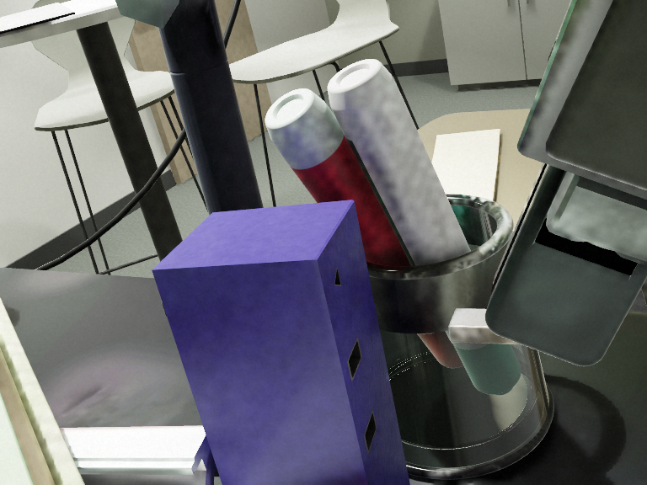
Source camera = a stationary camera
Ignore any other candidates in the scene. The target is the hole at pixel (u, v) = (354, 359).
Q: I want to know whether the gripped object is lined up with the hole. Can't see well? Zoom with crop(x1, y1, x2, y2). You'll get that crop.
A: crop(320, 215, 590, 485)
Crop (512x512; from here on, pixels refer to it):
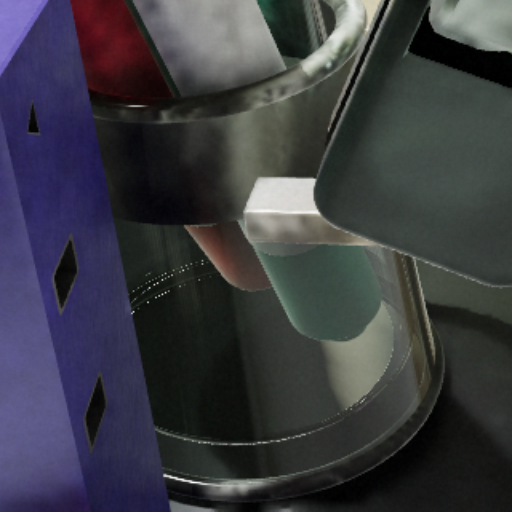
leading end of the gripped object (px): [251, 208]
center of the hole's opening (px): [66, 273]
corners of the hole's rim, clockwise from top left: [70, 237], [77, 270], [61, 310], [53, 276]
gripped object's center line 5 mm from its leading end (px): [297, 210]
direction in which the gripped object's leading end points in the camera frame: [-0.92, 0.02, 0.40]
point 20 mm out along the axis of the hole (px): [235, 271]
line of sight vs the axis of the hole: 72.8 degrees
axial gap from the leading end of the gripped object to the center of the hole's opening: 23.2 mm
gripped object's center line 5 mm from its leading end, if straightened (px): [298, 207]
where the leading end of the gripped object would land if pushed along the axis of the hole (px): [47, 214]
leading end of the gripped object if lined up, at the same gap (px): [263, 270]
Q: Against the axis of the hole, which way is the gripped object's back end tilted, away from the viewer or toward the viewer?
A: toward
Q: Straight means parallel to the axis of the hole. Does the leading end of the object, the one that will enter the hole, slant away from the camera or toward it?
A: away
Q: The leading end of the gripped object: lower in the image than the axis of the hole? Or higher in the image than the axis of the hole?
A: higher
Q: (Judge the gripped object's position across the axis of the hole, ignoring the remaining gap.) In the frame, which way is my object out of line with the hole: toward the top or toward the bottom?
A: top
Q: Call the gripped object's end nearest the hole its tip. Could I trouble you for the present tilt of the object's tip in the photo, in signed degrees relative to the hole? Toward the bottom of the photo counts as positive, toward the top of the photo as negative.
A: -3.5°
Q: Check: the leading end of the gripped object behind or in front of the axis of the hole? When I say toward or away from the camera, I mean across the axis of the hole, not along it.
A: in front
